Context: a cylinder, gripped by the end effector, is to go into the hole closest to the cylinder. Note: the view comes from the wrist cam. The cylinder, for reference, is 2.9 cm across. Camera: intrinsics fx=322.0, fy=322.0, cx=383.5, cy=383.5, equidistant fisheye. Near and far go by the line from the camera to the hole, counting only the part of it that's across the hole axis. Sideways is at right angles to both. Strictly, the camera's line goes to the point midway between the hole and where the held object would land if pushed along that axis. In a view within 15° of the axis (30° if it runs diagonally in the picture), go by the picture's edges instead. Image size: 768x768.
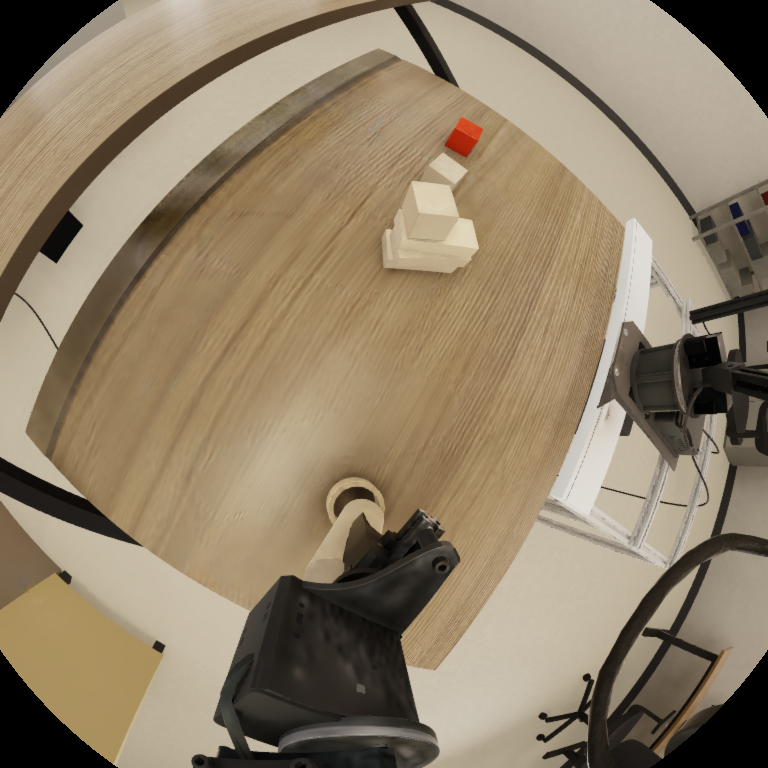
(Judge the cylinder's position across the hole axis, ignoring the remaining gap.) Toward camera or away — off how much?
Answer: 4.3 mm away from the camera.

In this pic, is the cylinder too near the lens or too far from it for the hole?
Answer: Too far

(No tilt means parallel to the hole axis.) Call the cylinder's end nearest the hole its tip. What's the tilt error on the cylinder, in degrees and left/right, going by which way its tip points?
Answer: 16° right

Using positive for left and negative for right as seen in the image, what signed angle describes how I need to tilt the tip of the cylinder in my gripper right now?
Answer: 16°
